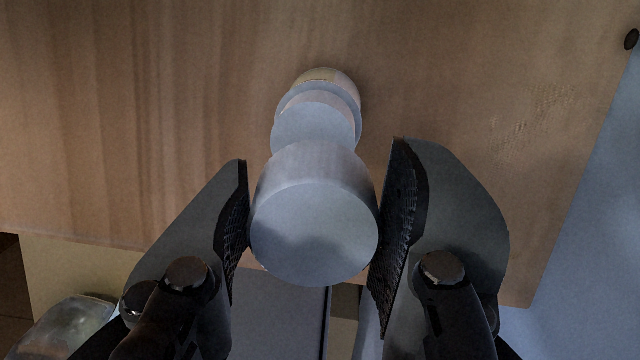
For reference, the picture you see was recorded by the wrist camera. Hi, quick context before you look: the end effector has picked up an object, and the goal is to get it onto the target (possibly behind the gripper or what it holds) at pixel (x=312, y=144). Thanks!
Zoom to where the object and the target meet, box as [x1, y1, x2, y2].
[220, 20, 480, 280]
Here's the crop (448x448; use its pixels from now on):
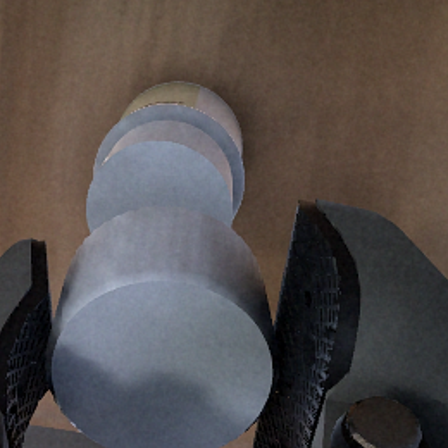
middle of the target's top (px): [158, 213]
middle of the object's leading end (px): [164, 297]
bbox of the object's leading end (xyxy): [64, 205, 264, 378]
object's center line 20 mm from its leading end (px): [162, 361]
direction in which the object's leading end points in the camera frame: [0.01, -0.48, 0.88]
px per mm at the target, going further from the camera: 4.4
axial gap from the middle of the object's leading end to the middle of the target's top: 30 mm
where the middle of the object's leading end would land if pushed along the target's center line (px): [175, 241]
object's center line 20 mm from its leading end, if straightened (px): [153, 350]
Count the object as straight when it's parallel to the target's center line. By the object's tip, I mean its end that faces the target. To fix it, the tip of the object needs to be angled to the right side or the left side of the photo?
It needs to be angled to the right side.
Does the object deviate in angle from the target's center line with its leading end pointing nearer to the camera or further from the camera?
nearer
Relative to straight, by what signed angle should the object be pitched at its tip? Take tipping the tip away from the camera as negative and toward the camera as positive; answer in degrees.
-5°
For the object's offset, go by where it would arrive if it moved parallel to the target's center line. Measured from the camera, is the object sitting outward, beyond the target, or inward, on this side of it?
Outward
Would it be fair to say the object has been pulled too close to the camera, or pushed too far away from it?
pushed
